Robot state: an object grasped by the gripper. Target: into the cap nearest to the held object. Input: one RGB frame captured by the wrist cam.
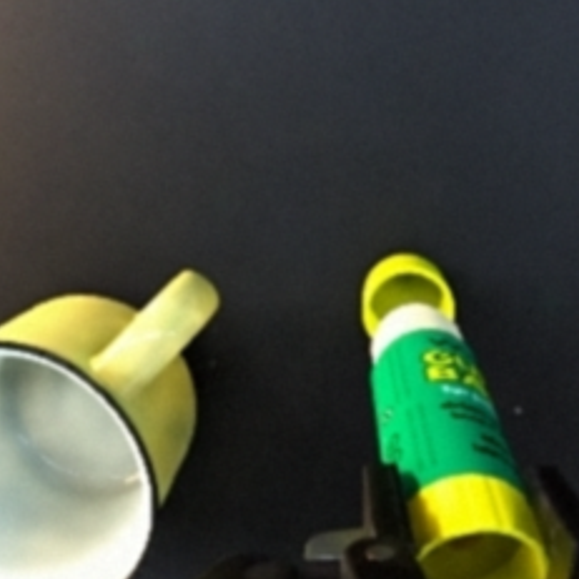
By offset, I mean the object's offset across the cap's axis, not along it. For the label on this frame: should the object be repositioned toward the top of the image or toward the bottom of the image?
Top
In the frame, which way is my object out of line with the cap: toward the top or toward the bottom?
bottom
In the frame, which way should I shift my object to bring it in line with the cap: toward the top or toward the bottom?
top
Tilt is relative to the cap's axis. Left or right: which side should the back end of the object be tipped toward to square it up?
Left
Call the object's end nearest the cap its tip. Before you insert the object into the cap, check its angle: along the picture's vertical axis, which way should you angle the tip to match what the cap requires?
Down
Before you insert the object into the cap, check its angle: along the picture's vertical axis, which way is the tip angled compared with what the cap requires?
Up
